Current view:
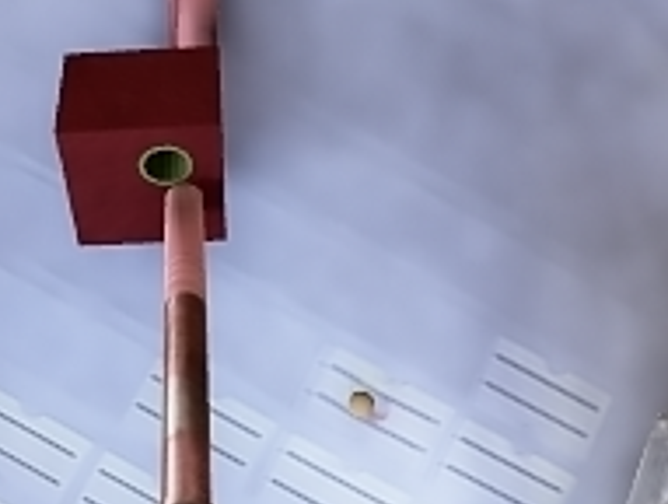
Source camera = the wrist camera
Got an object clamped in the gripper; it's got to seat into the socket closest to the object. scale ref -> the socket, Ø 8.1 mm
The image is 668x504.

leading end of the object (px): (184, 195)
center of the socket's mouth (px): (165, 165)
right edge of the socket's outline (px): (188, 166)
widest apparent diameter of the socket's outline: 45 px
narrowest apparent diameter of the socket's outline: 32 px
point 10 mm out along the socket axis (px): (165, 205)
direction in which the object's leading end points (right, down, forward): [-0.01, -0.71, 0.70]
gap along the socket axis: 1.4 mm
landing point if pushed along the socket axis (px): (184, 189)
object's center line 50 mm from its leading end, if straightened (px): (184, 429)
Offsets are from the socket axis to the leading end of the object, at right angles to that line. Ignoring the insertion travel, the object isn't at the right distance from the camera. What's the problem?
It's too far from the camera.
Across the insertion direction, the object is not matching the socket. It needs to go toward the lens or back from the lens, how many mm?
Toward the lens, 6.3 mm.
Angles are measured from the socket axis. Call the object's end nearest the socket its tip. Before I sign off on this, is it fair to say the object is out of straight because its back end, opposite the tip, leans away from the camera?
No
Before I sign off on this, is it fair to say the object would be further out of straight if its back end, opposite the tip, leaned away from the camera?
No
